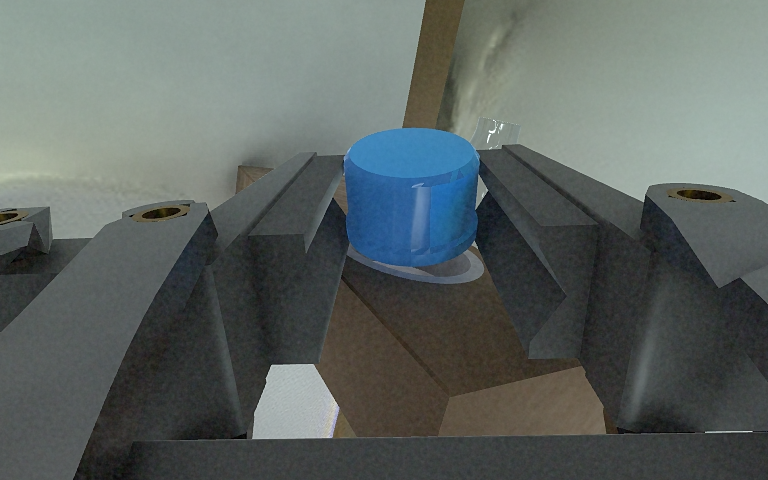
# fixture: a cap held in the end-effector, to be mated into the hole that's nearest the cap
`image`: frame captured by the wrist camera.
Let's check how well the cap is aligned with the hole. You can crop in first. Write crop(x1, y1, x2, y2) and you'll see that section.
crop(240, 170, 550, 480)
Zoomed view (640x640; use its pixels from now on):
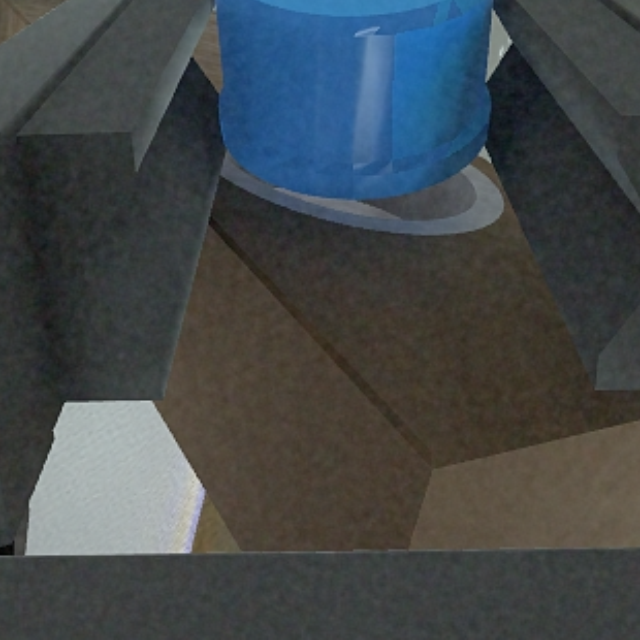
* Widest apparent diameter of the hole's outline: 264 px
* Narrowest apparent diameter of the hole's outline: 86 px
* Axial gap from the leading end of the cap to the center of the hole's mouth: 11.0 mm
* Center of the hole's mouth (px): (348,162)
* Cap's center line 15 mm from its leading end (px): (353,6)
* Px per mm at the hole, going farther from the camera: 2.3
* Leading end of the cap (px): (353,117)
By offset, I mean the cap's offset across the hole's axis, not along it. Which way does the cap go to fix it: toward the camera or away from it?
Away from the camera, 15.0 mm.
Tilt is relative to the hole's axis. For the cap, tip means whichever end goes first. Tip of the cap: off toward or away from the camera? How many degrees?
Away, 18°
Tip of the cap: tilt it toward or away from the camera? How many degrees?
Toward, 18°
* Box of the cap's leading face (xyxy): [220, 53, 488, 198]
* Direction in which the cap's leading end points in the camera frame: [0.04, 0.82, 0.57]
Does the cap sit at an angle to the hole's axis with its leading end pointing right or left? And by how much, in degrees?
Right, 11 degrees
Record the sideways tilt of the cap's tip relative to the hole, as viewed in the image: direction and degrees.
Right, 11°
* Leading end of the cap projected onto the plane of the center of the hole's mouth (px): (334,198)
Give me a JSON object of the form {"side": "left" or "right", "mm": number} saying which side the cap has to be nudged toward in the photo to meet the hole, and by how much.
{"side": "right", "mm": 0.7}
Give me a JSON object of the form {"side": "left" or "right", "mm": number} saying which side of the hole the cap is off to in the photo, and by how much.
{"side": "left", "mm": 0.7}
